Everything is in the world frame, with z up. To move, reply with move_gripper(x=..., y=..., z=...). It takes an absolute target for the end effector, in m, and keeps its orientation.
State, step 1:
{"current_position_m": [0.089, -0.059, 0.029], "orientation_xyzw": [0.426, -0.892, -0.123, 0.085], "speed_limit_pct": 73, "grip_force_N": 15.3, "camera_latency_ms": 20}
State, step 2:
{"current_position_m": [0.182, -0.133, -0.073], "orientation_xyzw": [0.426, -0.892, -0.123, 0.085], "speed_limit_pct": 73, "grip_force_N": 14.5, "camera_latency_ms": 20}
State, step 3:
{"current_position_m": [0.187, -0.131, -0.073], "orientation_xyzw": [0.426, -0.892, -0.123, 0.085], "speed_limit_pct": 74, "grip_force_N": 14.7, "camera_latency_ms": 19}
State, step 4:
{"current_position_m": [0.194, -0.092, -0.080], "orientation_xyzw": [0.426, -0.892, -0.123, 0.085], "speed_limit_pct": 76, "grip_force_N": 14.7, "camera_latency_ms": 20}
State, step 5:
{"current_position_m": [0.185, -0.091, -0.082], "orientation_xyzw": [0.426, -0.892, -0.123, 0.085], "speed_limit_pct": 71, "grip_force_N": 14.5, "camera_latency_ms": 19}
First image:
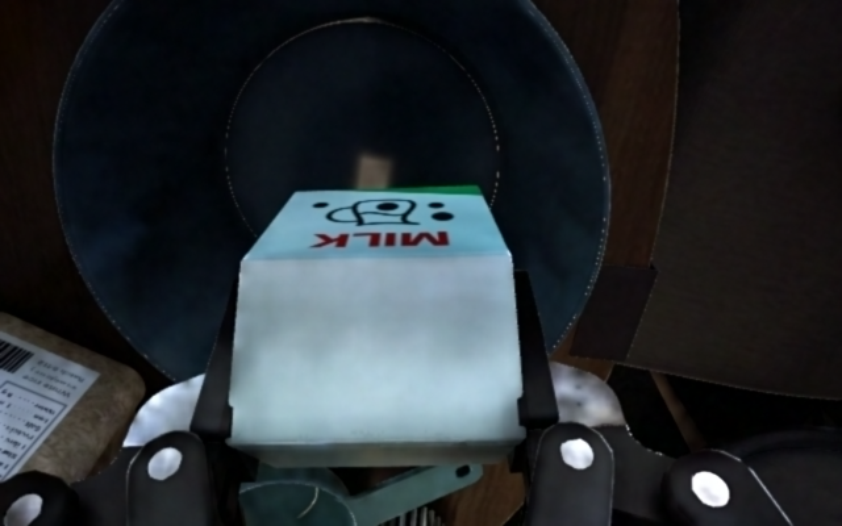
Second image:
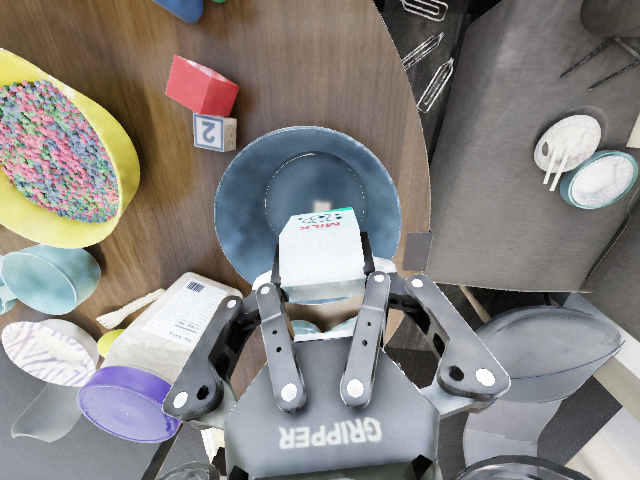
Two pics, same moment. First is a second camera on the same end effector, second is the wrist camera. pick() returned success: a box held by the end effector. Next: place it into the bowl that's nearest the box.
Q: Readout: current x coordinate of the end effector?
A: 0.185 m
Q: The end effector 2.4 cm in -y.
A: move_gripper(x=0.185, y=-0.115, z=-0.082)
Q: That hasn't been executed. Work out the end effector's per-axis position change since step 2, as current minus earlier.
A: [0.003, 0.042, -0.009]
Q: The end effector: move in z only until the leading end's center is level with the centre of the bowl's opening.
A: move_gripper(x=0.185, y=-0.091, z=-0.096)
